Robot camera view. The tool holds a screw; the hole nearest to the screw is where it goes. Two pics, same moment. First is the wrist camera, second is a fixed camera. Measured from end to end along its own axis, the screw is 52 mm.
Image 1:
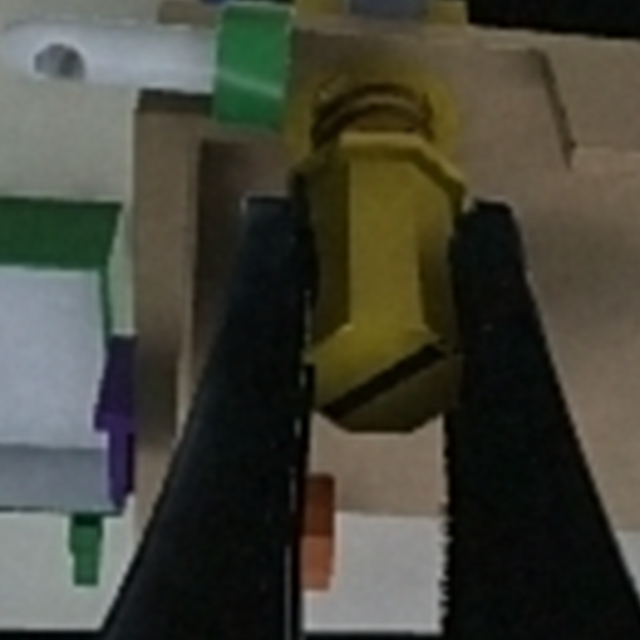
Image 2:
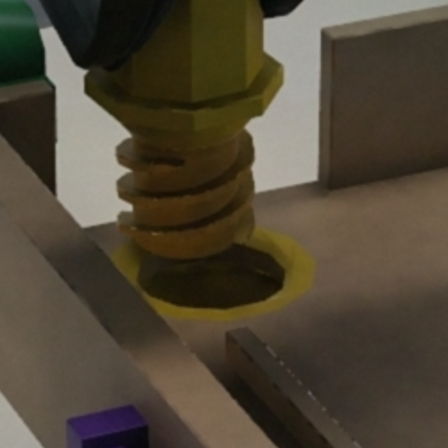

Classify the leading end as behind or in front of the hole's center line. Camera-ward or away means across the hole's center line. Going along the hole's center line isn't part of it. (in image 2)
behind
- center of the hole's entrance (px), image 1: (371, 130)
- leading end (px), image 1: (371, 107)
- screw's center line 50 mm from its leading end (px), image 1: (381, 367)
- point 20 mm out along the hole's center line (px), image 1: (375, 217)
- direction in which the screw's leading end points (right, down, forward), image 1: [0.01, -0.58, 0.81]
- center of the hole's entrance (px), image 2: (211, 269)
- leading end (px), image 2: (186, 235)
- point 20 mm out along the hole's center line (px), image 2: (211, 132)
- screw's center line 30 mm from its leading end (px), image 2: (183, 27)
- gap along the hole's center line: 2.3 mm
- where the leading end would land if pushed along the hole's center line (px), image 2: (186, 250)
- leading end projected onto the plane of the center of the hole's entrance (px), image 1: (371, 98)
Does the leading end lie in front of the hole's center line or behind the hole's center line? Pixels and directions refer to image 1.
in front
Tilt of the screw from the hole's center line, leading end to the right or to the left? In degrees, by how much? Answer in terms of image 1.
0°
